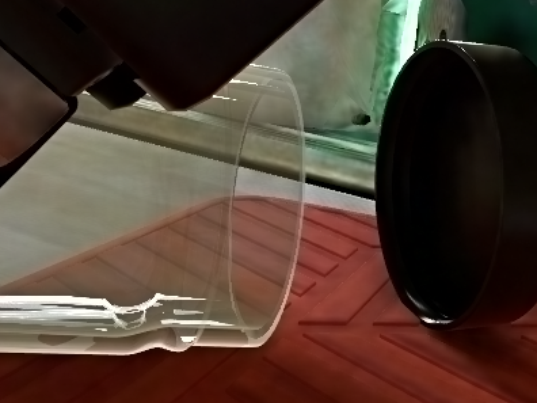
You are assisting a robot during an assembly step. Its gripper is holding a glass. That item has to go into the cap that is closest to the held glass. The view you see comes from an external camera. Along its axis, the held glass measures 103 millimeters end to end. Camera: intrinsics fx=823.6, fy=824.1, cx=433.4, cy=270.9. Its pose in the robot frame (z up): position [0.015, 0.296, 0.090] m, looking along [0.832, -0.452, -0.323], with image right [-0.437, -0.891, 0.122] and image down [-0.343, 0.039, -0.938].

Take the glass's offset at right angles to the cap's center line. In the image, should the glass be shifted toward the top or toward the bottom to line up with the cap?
Toward the top
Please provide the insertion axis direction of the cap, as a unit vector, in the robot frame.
[0.00, -1.00, 0.01]
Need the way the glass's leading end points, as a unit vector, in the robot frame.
[-0.03, -0.99, -0.10]
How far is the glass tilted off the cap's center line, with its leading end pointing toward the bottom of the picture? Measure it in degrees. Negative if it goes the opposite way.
+7
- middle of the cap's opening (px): (429, 188)
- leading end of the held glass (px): (261, 209)
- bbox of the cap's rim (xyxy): [376, 47, 500, 324]
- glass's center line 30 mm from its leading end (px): (58, 187)
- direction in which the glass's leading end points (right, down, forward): [0.89, 0.07, 0.46]
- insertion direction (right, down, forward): [0.89, -0.05, 0.45]
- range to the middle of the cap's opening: 14.6 cm
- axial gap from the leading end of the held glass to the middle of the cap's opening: 30 mm
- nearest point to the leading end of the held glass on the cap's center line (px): (262, 188)
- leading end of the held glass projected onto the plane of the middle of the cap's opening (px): (427, 206)
